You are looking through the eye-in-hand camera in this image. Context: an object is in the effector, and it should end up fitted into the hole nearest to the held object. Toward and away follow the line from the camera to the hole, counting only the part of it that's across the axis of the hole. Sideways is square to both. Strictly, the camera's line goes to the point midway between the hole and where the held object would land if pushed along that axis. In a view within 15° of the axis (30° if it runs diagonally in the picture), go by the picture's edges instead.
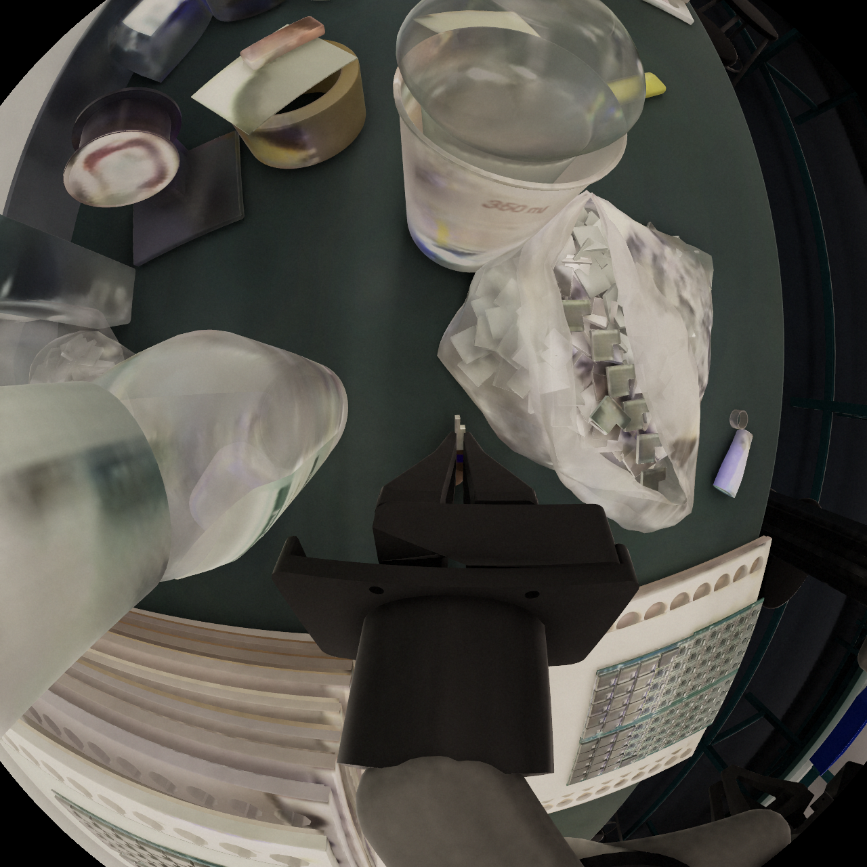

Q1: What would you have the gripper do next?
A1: Tilt the object's back end 20.7° right and 21.5° to the near side, pivoting on its leading end. Turn it 2.7° clockwise, as seen from its back end. Move the object 0.40 cm right and 0.12 cm to the near side. Then push it straight in.
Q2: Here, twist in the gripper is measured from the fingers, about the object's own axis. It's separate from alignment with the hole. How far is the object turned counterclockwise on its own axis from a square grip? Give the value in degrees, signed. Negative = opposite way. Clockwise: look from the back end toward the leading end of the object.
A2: 6.0
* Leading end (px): (459, 448)
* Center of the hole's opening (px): (463, 458)
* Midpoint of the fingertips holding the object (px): (460, 441)
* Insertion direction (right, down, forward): [-0.10, 0.34, 0.93]
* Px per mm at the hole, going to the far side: 1.8
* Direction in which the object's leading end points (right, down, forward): [0.04, 0.75, 0.66]
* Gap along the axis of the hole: 0.72 cm
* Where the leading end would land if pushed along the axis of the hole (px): (457, 452)
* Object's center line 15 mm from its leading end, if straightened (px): (465, 438)
